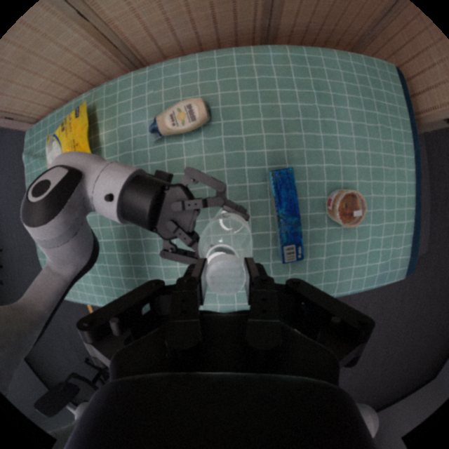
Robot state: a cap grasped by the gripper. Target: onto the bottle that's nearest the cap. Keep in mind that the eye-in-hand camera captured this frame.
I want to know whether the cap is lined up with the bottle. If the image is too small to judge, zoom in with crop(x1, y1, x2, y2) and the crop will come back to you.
crop(190, 220, 290, 320)
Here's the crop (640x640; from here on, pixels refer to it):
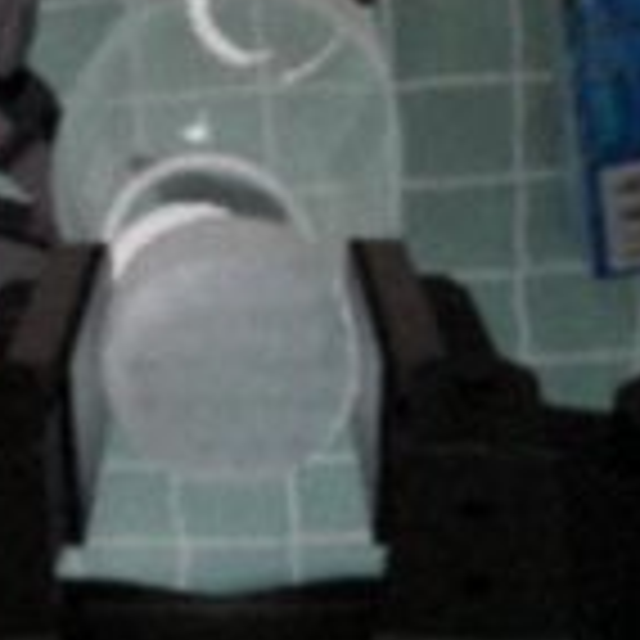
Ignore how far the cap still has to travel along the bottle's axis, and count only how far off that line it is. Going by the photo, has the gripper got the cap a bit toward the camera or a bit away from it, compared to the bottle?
A bit toward the camera, 1.3 mm.
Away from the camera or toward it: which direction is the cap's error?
Toward the camera.
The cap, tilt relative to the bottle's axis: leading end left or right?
Left
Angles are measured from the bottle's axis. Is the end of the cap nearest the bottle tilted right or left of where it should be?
left
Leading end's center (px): (228, 328)
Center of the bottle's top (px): (198, 294)
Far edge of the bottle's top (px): (180, 379)
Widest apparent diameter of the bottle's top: 198 px
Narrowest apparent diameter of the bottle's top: 177 px
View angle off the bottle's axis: 24°
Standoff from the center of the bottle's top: 0.0110 m
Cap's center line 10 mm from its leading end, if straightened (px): (221, 364)
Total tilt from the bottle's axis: 5°
